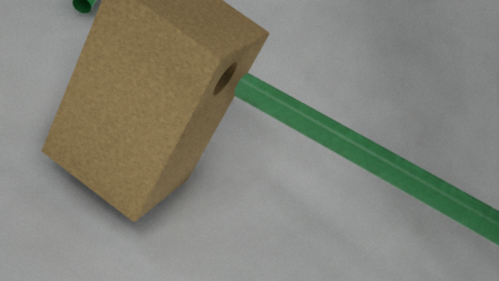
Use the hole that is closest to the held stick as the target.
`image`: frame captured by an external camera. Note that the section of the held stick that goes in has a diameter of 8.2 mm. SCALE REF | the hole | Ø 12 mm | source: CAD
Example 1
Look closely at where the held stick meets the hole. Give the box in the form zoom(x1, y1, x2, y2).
zoom(190, 10, 330, 150)
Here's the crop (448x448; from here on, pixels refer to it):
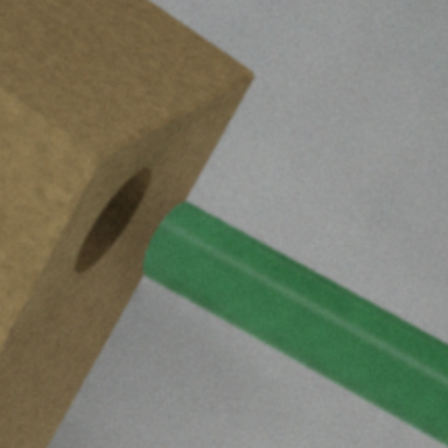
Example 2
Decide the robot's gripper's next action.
Swing the held stick's tail end 5 deg toward the bottom of the picture and 9 deg further from the camera, pivoting on its leading end. Move the held stick 1 mm toward the bottom of the picture and 2 mm further from the camera. Then guide it straight in.
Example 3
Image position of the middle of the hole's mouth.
(113, 220)
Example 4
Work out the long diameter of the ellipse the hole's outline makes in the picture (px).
127
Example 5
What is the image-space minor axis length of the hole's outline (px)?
29
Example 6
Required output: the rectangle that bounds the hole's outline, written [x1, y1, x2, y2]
[74, 168, 151, 272]
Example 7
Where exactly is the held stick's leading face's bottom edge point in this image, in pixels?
(146, 277)
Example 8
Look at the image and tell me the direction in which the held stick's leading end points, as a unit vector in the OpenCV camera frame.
[-0.82, -0.49, 0.30]
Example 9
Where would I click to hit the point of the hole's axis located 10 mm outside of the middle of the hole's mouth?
(198, 281)
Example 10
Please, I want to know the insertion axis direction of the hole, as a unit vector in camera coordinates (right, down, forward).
[-0.80, -0.58, 0.15]
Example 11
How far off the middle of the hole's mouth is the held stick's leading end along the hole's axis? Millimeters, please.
6 mm
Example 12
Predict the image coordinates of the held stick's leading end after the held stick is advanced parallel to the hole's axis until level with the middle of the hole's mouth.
(117, 204)
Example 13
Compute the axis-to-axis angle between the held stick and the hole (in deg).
10
